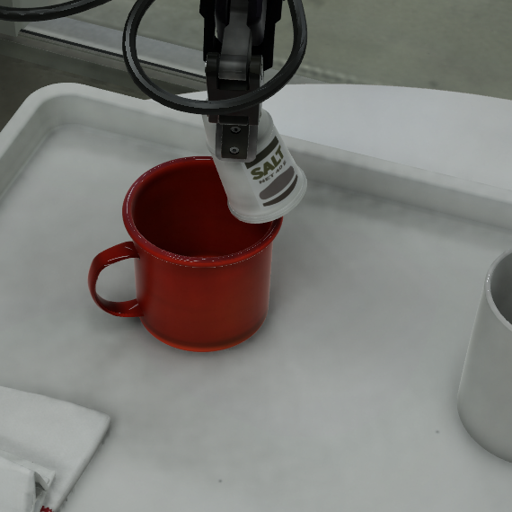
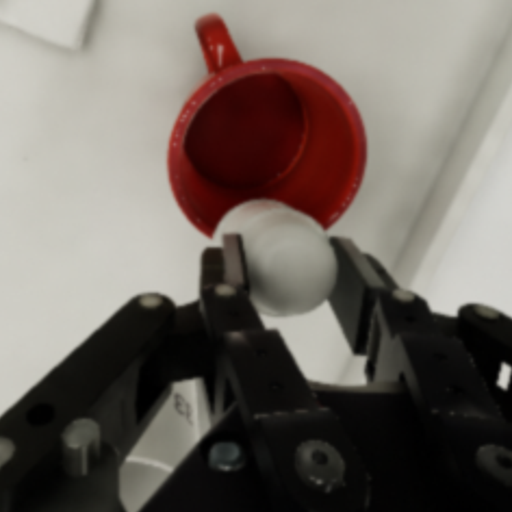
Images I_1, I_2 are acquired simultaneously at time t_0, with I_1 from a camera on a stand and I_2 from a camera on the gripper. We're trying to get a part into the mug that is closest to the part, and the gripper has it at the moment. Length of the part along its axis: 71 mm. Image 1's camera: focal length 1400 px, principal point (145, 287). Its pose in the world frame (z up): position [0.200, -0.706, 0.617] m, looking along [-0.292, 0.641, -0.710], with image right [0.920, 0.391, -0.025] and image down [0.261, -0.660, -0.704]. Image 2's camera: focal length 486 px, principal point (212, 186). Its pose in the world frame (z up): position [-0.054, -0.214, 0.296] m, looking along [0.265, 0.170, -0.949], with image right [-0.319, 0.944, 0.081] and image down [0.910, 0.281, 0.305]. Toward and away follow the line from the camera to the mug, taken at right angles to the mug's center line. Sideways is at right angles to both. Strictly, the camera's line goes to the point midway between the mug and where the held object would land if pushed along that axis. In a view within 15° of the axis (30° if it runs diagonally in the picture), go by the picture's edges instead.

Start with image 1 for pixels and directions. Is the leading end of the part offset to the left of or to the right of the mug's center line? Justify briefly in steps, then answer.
Leading end at (267, 193), mug at (203, 206)
Gap along the axis ≈ 15.7 mm
Pushed straight in, it lands at (266, 214)
Its miss has a component of 63.8 px right
Scale that way ≈ 1.78 px/mm
Offset = 63.8 / 1.78 = 35.8 mm
Answer: right
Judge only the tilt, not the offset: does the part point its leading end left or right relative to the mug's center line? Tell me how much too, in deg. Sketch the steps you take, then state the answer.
Leading end at (267, 193)
20 mm back along its center line: (256, 168)
If it were straight, that would be at (269, 166)
The difference has a component of 13.0 px left
At about 1.85 px/mm, that's 13.0 / 1.85 = 7.0 mm
Its tail end leans asin(7.0 / 20) = 20° that way, so its leading end points right
Answer: 20° right
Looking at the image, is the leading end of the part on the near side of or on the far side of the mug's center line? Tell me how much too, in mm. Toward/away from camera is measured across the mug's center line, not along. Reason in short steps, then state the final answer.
Image 1: leading end at (267, 193), mug at (203, 206)
Image 2: leading end at (262, 250), mug at (270, 163)
Let g be the gap along the axis, d the offset away from image 1's camera, and s the offset to the right in image 1
s ≈ 35.9 mm
In image 1 it looks 7.2 mm out along the axis: 0.74 g + 0.67 d - 0.02 s = 7.2
In image 2 it looks -25.7 mm across the axis (right is positive): 0.81 d - 0.59 s = -25.7
Solving: g = 15.8 mm, d = -5.6 mm
Answer: 5.6 mm to the near side
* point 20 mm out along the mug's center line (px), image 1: (203, 179)
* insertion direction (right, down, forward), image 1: [0.03, 0.70, 0.71]
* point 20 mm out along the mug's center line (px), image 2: (279, 175)
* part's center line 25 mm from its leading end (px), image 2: (271, 255)
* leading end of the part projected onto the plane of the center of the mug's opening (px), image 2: (256, 236)
